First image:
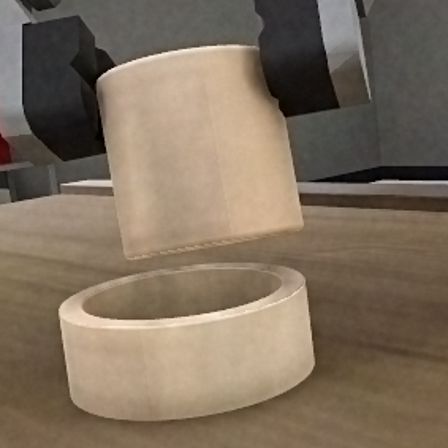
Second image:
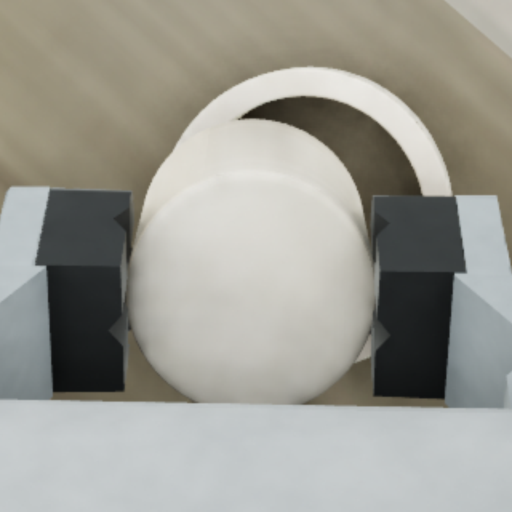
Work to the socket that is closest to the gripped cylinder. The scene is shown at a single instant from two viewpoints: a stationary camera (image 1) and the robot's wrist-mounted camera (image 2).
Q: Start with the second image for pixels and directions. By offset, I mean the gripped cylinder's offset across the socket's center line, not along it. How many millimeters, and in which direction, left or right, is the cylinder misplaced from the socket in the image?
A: 6 mm, left

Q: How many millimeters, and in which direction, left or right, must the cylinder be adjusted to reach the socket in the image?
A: 6 mm, right

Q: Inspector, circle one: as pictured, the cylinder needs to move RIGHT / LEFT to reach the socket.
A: Right

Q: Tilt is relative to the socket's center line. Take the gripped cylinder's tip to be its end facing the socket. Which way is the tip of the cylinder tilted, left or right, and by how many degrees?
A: Left, 5.2 degrees

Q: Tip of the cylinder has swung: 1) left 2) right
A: 1

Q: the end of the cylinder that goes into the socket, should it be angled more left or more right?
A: right

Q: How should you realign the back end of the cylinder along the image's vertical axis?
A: Tilt it up
